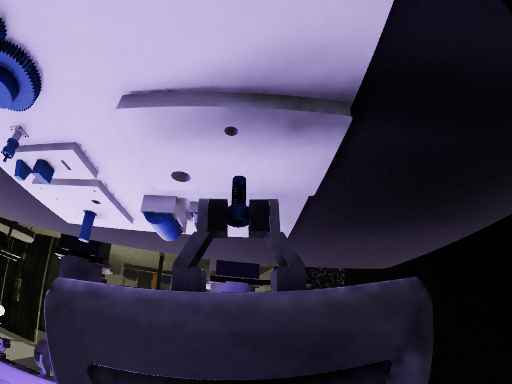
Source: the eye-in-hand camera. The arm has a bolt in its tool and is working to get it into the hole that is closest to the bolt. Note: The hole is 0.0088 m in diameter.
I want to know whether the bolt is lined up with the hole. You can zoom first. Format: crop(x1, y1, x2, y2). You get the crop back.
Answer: crop(160, 90, 310, 240)
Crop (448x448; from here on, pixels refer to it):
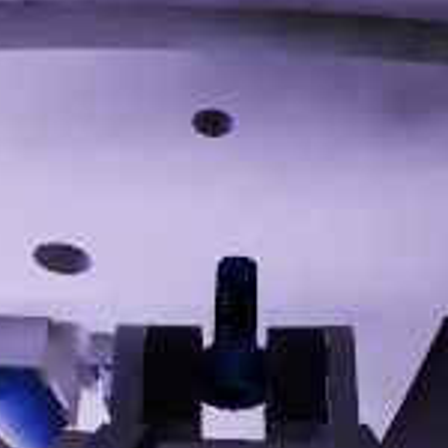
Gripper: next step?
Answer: Tilt the bolt's rear end 5° away from the viewer, pivoting on its leading end. Shift the bolt 7 mm to the left and 2 mm toward the viewer. Then guide it straight in.
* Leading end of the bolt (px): [237, 266]
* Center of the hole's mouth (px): [213, 123]
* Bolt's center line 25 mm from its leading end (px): [233, 381]
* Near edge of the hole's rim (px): [214, 109]
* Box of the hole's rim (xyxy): [192, 109, 233, 137]
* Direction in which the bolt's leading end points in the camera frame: [-0.01, -0.83, 0.55]
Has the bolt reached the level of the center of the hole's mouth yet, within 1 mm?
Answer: No
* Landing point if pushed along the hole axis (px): [245, 132]
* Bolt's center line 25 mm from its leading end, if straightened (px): [230, 386]
